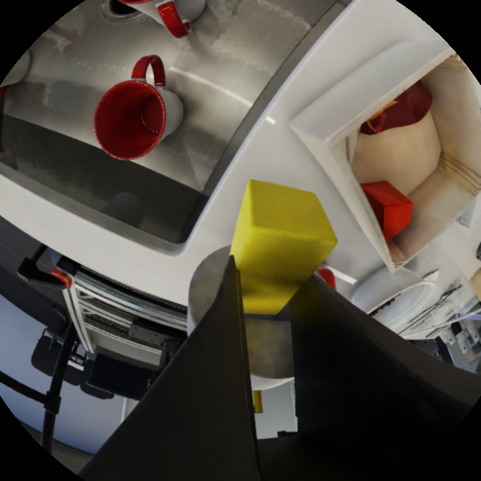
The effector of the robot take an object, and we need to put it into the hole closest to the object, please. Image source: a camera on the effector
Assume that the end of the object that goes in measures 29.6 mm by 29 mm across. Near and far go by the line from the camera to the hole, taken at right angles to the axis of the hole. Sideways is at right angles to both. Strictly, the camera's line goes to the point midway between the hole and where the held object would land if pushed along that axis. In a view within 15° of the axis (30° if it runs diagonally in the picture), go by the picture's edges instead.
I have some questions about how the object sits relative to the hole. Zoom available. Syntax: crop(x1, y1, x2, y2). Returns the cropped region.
crop(100, 110, 340, 350)
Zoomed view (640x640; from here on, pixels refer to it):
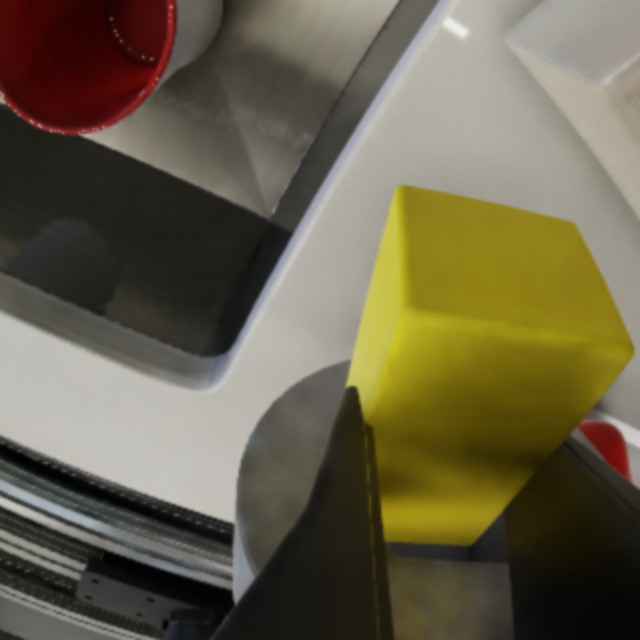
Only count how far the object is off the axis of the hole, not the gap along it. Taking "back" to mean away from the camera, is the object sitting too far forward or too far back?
too far forward
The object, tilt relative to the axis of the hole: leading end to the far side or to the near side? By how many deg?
far side, 8.3°
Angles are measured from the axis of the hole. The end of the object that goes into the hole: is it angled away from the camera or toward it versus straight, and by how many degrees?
Away from the camera, 8.3°
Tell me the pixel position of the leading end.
[402, 480]
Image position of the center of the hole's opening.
[461, 498]
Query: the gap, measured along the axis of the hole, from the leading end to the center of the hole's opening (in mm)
4.6 mm
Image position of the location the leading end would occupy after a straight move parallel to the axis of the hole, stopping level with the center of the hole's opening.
[396, 492]
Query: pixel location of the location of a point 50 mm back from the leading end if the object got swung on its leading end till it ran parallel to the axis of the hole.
[491, 284]
